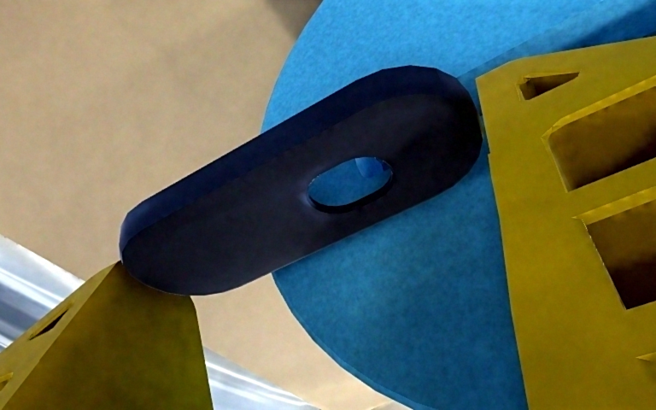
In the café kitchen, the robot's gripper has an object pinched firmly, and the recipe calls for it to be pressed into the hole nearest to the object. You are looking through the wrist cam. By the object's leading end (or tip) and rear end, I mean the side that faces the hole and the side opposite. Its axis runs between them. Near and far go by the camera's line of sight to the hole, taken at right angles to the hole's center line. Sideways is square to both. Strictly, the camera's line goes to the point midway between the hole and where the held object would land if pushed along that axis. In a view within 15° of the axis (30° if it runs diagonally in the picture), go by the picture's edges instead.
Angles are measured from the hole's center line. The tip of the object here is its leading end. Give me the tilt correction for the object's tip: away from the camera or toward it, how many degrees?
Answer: Away from the camera, 4°
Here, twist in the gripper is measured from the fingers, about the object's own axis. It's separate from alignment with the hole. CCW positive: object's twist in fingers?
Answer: +2°
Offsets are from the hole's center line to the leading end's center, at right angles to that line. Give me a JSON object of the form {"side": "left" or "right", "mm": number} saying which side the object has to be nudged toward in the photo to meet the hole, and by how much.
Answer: {"side": "right", "mm": 34}
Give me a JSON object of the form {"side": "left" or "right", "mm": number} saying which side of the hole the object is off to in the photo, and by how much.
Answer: {"side": "left", "mm": 34}
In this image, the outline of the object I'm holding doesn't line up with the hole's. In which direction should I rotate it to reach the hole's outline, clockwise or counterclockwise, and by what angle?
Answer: Clockwise, 2°.
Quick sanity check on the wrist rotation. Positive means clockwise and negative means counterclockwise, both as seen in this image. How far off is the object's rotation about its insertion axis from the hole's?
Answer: -2°
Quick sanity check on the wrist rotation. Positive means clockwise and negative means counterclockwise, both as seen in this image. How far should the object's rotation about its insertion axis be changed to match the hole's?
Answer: 2°
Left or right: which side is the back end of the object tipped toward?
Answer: Right
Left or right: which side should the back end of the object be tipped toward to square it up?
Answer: Left
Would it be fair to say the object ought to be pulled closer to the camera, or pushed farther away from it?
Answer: pushed
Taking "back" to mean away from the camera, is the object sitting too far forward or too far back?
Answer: too far forward
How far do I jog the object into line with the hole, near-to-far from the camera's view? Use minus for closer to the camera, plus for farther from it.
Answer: +7 mm
